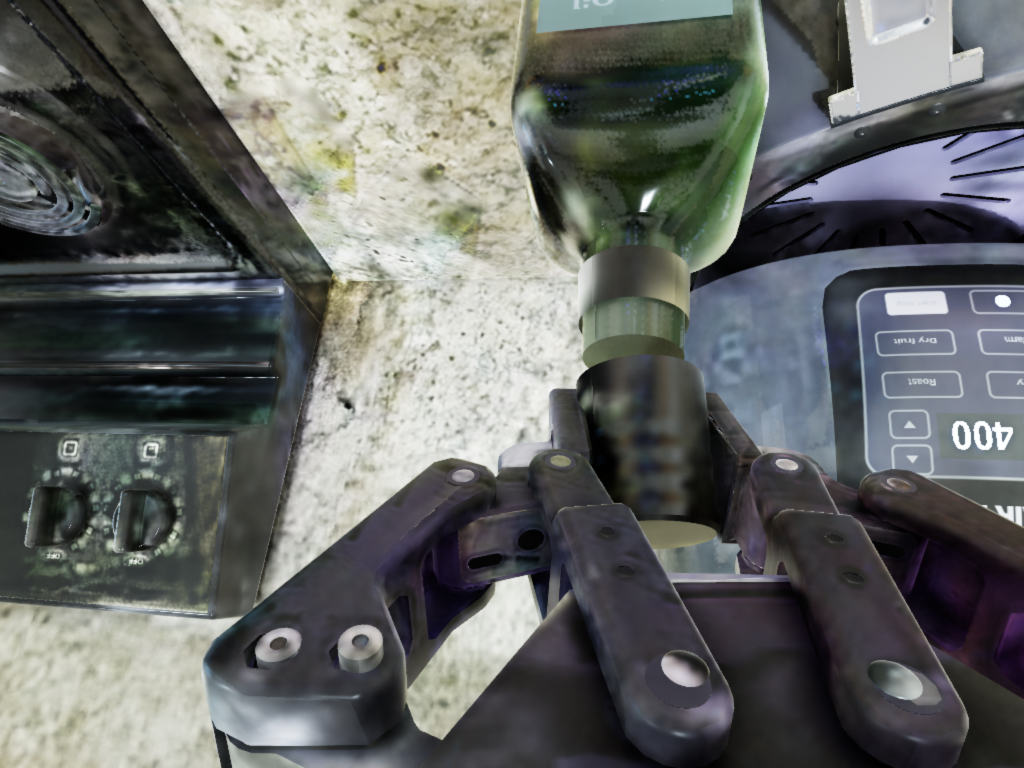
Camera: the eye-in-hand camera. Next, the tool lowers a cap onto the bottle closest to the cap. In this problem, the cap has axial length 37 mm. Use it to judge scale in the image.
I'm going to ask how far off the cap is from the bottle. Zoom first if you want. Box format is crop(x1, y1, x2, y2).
crop(410, 220, 790, 600)
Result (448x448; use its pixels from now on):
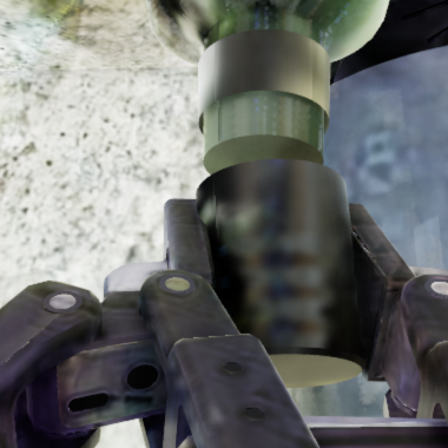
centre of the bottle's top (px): [262, 163]
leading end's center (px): [269, 193]
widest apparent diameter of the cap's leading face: 151 px
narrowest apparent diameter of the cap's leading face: 63 px
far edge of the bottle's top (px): [262, 188]
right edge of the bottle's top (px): [324, 163]
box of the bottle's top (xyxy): [202, 134, 324, 188]
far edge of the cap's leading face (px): [269, 222]
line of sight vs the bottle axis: 63°
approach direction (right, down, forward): [0.08, -0.91, 0.41]
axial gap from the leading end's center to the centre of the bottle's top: 13.7 mm
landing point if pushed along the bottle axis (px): [269, 136]
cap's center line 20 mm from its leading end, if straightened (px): [269, 285]
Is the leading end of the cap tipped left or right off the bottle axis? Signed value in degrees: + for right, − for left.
-4
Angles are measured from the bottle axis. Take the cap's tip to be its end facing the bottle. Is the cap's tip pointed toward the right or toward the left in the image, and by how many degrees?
Toward the left, 4°
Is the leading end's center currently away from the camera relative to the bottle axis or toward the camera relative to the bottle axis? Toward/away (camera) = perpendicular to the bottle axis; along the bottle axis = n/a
toward
